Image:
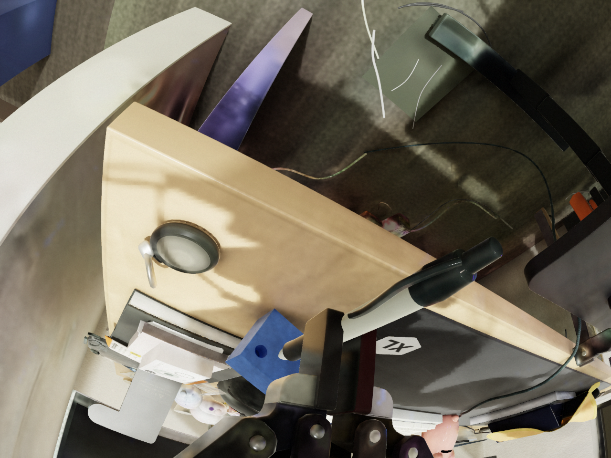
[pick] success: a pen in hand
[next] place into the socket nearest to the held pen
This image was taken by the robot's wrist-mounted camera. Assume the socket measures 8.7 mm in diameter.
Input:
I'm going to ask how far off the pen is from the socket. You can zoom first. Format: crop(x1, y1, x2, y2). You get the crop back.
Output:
crop(230, 310, 330, 410)
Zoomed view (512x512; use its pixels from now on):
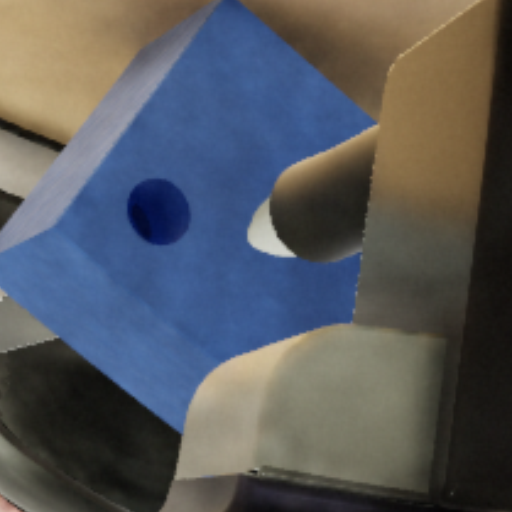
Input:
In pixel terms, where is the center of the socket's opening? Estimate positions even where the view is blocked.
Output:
(159, 211)
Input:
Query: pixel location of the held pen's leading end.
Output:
(262, 235)
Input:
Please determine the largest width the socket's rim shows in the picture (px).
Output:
70 px
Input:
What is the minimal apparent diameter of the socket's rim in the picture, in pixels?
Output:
60 px
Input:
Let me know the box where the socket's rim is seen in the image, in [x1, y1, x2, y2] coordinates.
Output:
[127, 178, 190, 245]
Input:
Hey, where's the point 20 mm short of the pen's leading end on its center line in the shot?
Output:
(327, 208)
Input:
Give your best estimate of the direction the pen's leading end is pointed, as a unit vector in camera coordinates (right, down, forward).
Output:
[-0.41, 0.49, 0.77]
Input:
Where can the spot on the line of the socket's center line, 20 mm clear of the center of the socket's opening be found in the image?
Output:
(235, 175)
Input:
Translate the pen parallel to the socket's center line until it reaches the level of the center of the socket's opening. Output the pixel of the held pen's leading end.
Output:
(189, 264)
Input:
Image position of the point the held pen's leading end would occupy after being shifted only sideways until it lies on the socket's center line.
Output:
(229, 178)
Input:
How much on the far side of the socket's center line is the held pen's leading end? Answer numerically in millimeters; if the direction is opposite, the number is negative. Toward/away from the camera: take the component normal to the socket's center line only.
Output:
0.8
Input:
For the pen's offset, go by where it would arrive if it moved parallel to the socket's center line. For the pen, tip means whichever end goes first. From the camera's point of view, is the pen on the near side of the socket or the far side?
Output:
The far side.
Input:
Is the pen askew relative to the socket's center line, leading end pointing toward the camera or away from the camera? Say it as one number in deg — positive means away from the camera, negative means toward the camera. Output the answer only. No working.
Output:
10
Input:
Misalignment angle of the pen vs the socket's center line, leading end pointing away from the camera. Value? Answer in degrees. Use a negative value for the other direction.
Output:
10
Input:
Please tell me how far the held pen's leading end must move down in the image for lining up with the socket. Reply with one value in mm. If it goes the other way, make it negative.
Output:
-7.6
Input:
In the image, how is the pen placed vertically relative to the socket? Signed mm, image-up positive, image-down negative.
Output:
-7.6 mm
